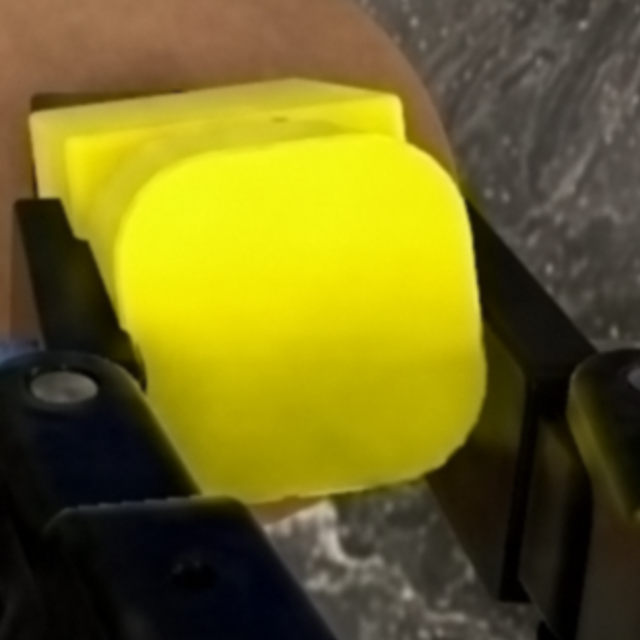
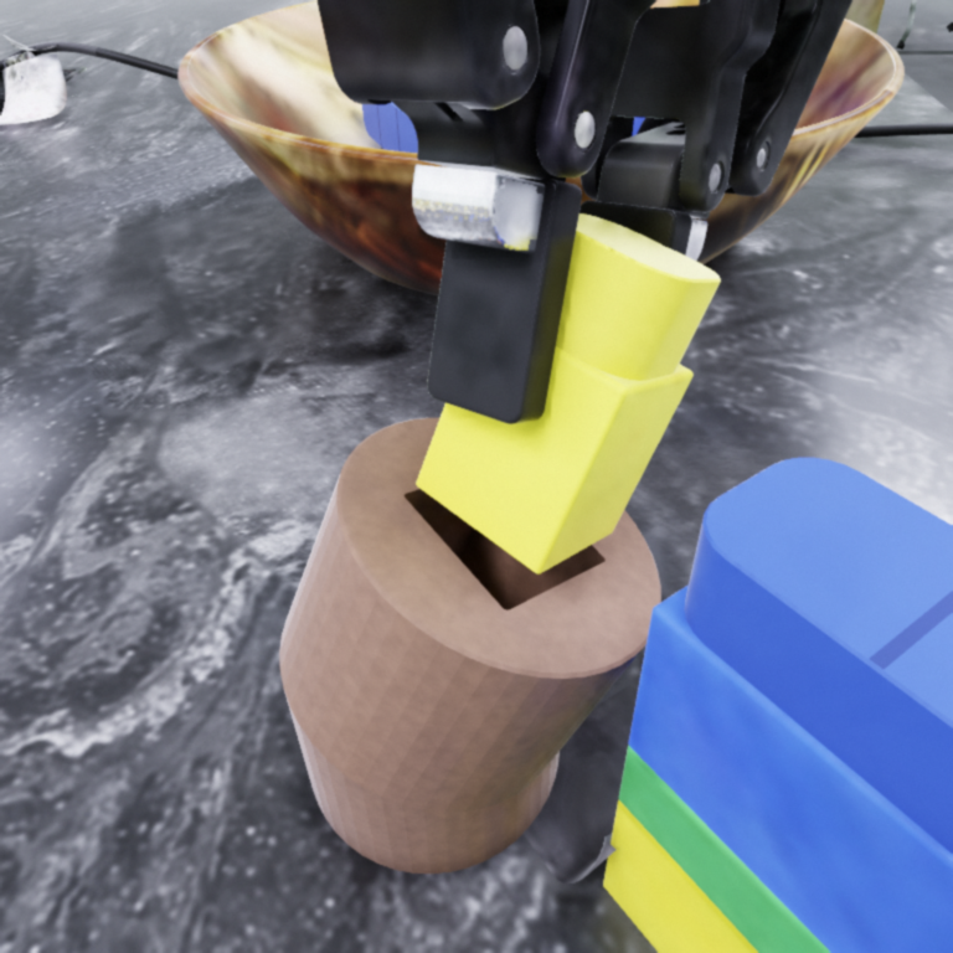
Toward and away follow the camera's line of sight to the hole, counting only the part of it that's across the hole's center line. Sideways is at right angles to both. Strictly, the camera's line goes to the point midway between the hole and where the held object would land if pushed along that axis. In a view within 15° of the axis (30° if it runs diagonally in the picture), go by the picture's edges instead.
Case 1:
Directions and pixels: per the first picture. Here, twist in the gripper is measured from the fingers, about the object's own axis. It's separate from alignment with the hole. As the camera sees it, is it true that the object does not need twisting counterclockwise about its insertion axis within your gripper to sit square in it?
Yes
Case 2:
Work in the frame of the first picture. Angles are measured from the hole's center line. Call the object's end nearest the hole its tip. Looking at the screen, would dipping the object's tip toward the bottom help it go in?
Yes
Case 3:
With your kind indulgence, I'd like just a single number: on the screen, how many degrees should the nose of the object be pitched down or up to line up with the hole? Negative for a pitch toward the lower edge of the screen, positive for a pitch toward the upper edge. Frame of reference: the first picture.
-8°
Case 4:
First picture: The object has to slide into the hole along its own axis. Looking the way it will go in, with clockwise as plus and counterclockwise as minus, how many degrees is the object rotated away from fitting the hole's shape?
-6°
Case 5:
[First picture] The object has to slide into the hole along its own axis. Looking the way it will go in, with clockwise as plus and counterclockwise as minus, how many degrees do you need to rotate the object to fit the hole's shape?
+6°
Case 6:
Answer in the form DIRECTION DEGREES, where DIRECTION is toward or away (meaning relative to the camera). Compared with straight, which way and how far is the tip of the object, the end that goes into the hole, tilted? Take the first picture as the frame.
away 7
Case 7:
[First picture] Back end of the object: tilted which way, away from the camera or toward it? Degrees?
Toward the camera, 7°
